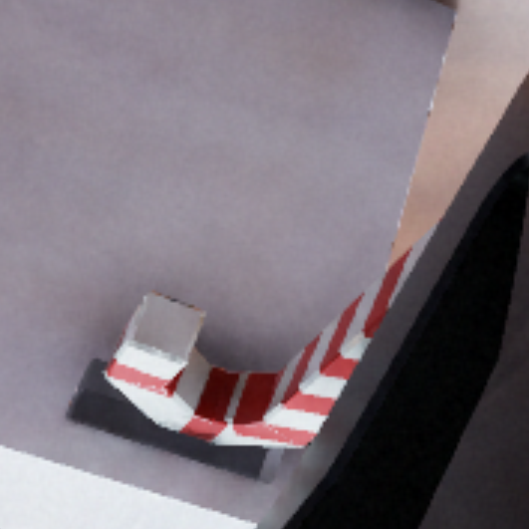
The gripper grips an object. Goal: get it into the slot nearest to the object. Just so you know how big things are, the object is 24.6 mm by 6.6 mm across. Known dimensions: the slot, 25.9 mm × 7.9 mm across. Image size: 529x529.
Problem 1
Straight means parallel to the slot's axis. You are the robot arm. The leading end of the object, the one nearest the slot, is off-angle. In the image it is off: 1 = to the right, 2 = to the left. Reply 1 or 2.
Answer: 2
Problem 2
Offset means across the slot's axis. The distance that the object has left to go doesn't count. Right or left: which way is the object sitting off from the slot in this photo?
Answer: right
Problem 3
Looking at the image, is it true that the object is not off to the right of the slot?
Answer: No
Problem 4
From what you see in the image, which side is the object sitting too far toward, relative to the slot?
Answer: The right
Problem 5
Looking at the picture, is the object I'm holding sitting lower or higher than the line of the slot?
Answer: higher
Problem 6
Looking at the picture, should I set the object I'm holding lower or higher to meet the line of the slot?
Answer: lower
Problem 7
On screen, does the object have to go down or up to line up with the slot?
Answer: Down
